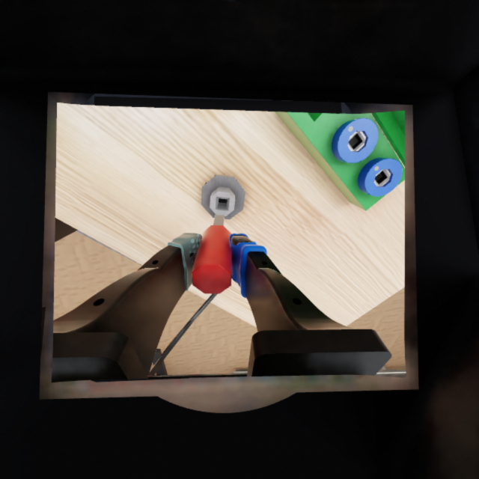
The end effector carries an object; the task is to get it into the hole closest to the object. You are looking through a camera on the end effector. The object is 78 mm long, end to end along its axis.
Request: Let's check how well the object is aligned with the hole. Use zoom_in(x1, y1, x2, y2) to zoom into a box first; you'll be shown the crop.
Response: zoom_in(160, 160, 260, 260)
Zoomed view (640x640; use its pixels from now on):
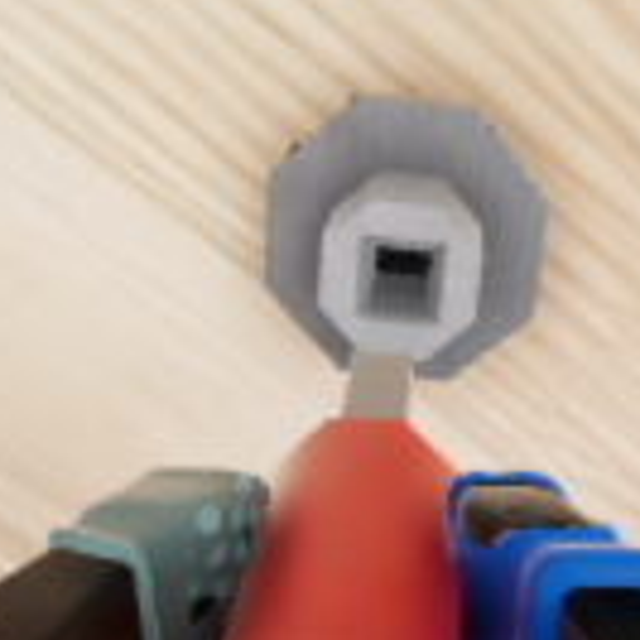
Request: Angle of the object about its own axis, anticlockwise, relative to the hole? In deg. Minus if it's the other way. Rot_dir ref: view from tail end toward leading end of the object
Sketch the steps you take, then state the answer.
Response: Across its leading end, its midline runs from (355, 374) to (410, 375)
Matched to the hole, that would run from (355, 371) to (410, 377)
So it's rolled about 5° anticlockwise
Answer: 5
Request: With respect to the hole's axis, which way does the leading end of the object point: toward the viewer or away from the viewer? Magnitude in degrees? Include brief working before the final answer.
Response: If it were straight, the object would be seen about 21° from end-on
It's seen about 22° from end-on
Its tail end leans 22 - 21 = 1° away from the viewer, so its leading end points toward the viewer
Answer: toward, 1°
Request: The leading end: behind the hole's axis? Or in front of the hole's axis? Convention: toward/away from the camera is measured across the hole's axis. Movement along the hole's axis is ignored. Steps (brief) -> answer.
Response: Leading end at (383, 374), hole at (399, 281)
Gap along the axis ≈ 31.0 mm
Pushed straight in, it lands at (394, 302)
Its miss has a component of 21.0 px away from the viewer
Scale that way ≈ 6.37 px/mm
Offset = 21.0 / 6.37 = 3.3 mm
Answer: behind
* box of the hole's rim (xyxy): [356, 238, 443, 324]
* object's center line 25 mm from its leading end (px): (372, 459)
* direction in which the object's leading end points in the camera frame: [-0.04, -0.48, 0.88]
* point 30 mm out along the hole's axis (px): (389, 348)
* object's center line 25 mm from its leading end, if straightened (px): (370, 454)
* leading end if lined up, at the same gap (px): (388, 351)
